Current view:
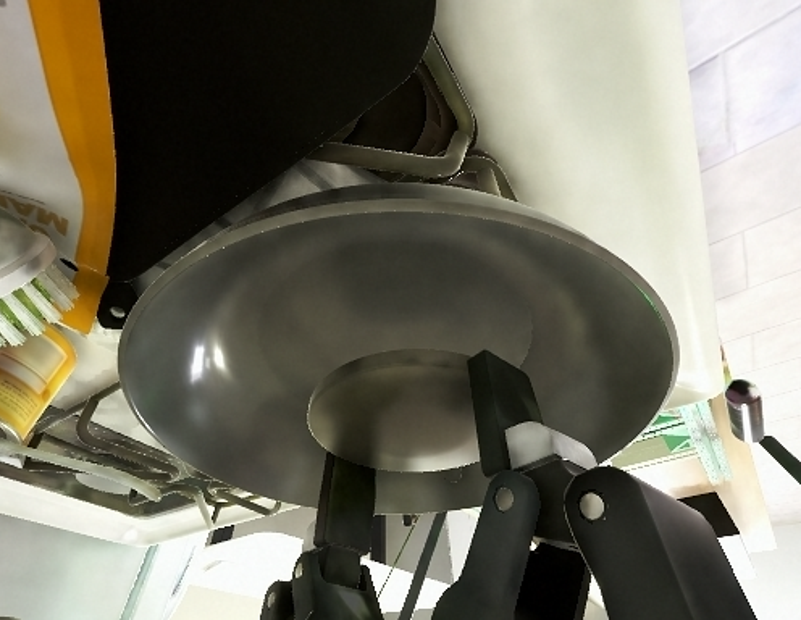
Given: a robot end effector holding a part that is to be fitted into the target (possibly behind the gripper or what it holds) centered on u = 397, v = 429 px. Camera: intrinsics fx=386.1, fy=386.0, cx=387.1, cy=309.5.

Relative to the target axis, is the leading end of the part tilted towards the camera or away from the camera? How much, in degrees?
0 degrees

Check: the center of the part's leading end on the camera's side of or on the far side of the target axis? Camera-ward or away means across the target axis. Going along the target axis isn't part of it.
camera's side

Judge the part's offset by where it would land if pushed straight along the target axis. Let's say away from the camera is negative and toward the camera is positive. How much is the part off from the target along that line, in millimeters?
+17 mm
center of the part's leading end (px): [413, 412]
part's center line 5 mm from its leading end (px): [414, 425]
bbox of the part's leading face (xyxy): [310, 347, 519, 457]
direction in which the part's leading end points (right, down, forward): [0.01, -0.70, 0.71]
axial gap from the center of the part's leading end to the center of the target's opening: 3 mm
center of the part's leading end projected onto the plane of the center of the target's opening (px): [413, 406]
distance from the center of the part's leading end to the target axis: 18 mm
